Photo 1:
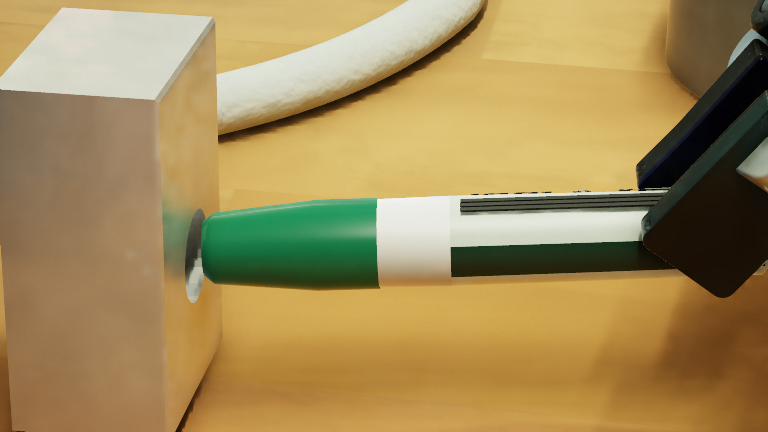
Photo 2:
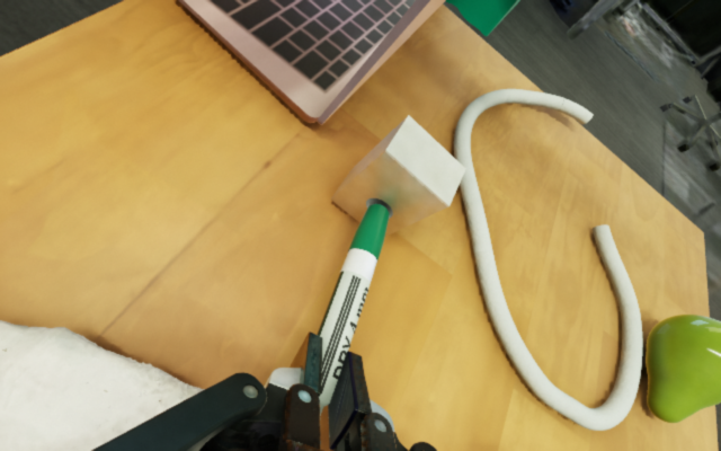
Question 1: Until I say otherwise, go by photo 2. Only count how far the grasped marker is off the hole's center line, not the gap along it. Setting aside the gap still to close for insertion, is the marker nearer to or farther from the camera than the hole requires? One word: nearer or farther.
nearer

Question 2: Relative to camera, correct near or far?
Far

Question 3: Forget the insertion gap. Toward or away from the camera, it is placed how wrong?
Too much toward the camera

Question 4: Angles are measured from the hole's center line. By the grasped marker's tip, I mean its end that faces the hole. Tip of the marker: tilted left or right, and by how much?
Left by 8.0°

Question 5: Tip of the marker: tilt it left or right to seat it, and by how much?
Right by 8.0°

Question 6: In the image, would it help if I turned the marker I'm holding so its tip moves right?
Yes
